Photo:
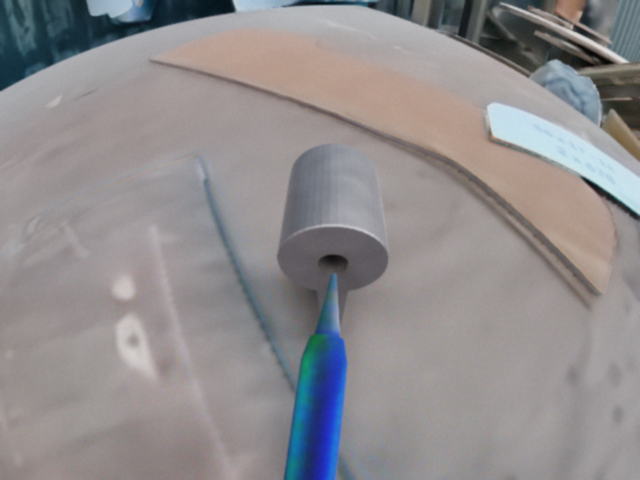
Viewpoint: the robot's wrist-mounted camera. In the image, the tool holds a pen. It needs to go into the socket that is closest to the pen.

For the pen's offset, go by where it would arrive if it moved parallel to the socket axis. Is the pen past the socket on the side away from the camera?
Yes
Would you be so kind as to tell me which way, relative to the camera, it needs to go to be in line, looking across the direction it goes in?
Toward the camera
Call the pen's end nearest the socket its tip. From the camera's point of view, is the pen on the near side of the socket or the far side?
The far side.
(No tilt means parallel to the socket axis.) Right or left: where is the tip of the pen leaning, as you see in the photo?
right
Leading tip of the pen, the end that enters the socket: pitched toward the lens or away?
Toward the lens
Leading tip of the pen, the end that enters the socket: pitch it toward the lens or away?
Away
